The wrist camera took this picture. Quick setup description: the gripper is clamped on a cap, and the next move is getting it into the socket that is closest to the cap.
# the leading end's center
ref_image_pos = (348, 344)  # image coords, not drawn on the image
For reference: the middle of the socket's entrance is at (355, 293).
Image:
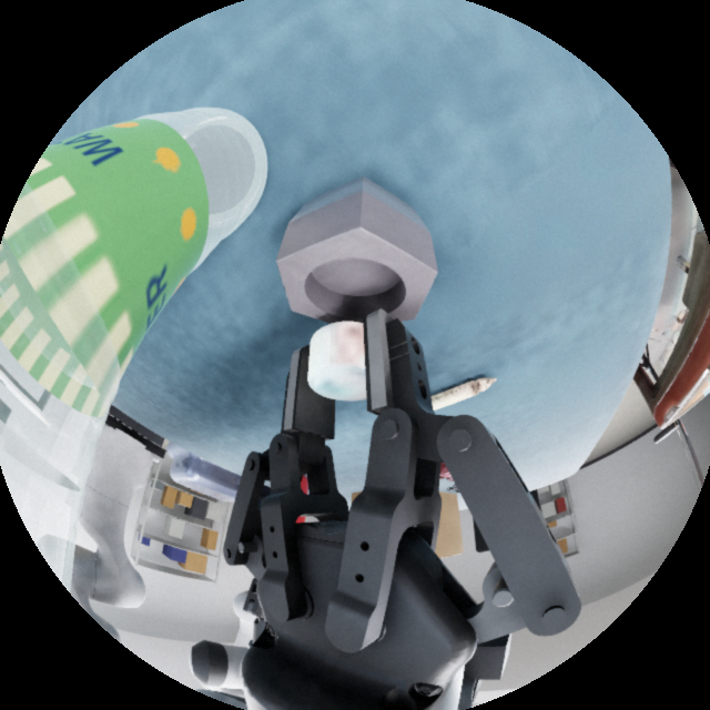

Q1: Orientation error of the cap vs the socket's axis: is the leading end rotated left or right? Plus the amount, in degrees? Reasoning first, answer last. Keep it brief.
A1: Leading end at (348, 344)
10 mm back along its center line: (348, 364)
If it were straight, that would be at (347, 366)
The difference has a component of 0.9 px right
At about 2.5 px/mm, that's 0.9 / 2.5 = 0.4 mm
Its rear end leans asin(0.4 / 10) = 2° that way, so its leading end points left
Final answer: 2° left

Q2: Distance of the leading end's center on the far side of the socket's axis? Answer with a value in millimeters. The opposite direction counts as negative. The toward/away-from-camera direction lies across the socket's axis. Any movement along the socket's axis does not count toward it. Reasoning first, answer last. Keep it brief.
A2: Leading end at (348, 344), socket at (355, 293)
Gap along the axis ≈ 8.9 mm
Pushed straight in, it lands at (350, 325)
Its miss has a component of 32.2 px farther from the camera
Scale that way ≈ 1.35 px/mm
Offset = 32.2 / 1.35 = 23.9 mm
Final answer: +23.9

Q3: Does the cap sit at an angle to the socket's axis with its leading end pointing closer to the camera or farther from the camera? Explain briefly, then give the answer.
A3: Leading end at (348, 344)
10 mm back along its center line: (348, 364)
If it were straight, that would be at (347, 366)
The difference has a component of 1.5 px closer to the camera
At about 0.84 px/mm, that's 1.5 / 0.84 = 1.8 mm
Its rear end leans asin(1.8 / 10) = 10° that way, so its leading end points farther from the camera
Final answer: farther

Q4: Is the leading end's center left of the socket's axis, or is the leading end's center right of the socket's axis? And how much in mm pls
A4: 1.0 mm left
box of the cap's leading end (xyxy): [311, 319, 386, 363]
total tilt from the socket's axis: 10°
